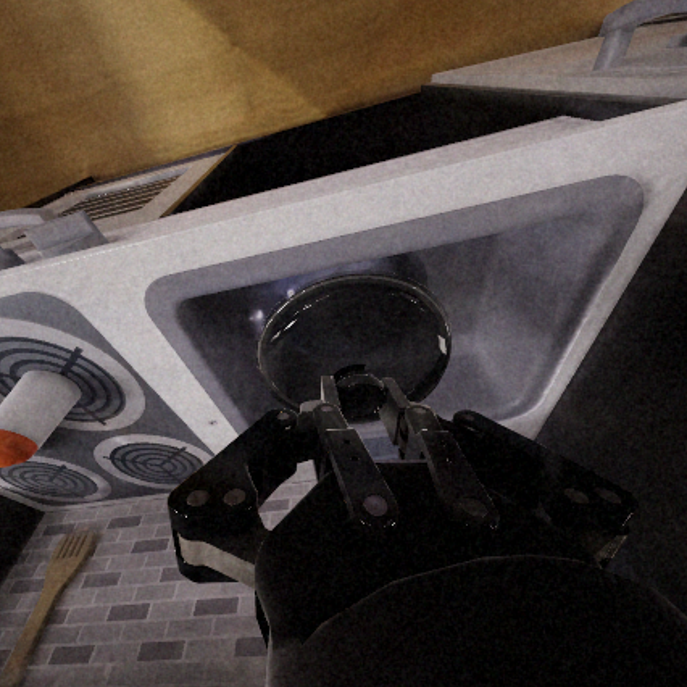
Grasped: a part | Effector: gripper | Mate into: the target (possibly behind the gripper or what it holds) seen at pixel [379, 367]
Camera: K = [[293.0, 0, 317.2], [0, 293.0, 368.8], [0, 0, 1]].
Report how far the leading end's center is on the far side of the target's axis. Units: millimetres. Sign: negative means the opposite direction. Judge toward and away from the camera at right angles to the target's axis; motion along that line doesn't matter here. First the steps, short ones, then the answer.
Leading end at [352, 357], target at [379, 367]
Gap along the axis ≈ 9.0 mm
Pushed straight in, it lands at [350, 348]
Its miss has a component of 24.1 px to the near side
Scale that way ≈ 1.06 px/mm
Offset = 24.1 / 1.06 = 22.7 mm
Answer: -22.7

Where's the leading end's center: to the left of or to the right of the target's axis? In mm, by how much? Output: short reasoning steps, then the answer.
Leading end at [352, 357], target at [379, 367]
Gap along the axis ≈ 9.0 mm
Pushed straight in, it lands at [350, 348]
Its miss has a component of 24.4 px left
Scale that way ≈ 1.5 px/mm
Offset = 24.4 / 1.5 = 16.3 mm
Answer: Left, 16.3 mm

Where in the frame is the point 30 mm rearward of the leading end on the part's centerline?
[358, 394]

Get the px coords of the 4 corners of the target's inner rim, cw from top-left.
[166, 302], [617, 206], [520, 409], [263, 445]

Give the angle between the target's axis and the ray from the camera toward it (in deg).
47°

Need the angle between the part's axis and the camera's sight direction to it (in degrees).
44°

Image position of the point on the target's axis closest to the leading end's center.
[381, 376]
